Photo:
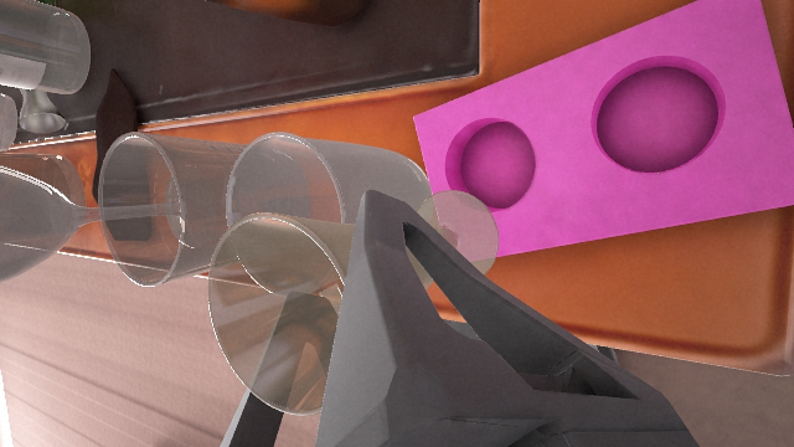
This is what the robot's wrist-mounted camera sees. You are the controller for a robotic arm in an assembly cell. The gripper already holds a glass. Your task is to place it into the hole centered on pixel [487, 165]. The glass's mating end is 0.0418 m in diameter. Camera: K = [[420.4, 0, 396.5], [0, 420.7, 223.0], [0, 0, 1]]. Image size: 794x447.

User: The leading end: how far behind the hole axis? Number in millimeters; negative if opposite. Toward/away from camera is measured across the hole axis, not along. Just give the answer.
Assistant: +15.0
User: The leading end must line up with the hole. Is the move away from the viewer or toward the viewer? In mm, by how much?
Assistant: Toward, 15.0 mm
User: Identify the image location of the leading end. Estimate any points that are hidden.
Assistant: (453, 237)
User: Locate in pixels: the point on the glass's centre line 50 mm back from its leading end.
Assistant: (393, 259)
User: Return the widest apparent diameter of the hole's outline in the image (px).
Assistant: 95 px
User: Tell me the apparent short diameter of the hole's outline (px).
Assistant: 90 px
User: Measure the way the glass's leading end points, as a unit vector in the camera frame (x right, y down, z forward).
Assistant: [0.52, -0.12, 0.85]
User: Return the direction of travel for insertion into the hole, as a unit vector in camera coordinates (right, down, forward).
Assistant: [0.52, -0.12, 0.85]
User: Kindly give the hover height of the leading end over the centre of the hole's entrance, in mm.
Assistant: 18.9 mm
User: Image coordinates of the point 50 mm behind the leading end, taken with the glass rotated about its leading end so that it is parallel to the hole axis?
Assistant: (393, 259)
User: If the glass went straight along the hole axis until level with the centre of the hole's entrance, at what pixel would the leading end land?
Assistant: (469, 231)
